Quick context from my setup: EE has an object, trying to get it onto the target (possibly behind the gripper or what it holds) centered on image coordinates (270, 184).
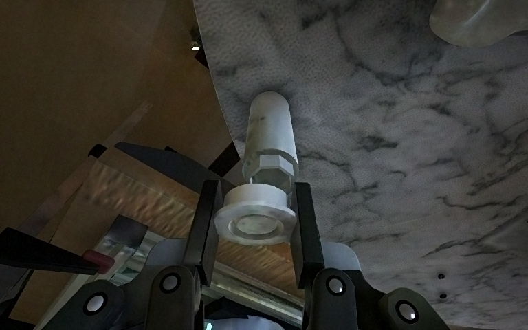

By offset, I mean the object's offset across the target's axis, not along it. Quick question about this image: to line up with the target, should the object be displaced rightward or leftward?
It should be displaced rightward.
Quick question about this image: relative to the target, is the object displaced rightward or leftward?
It's displaced leftward.
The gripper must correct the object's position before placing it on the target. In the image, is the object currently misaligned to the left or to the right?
To the left
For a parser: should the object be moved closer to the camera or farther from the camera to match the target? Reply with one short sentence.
It should be moved closer to the camera.
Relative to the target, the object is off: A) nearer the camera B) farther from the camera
B
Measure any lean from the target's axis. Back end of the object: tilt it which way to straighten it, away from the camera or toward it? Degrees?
Toward the camera, 11°
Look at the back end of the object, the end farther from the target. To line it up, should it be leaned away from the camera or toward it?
Toward it
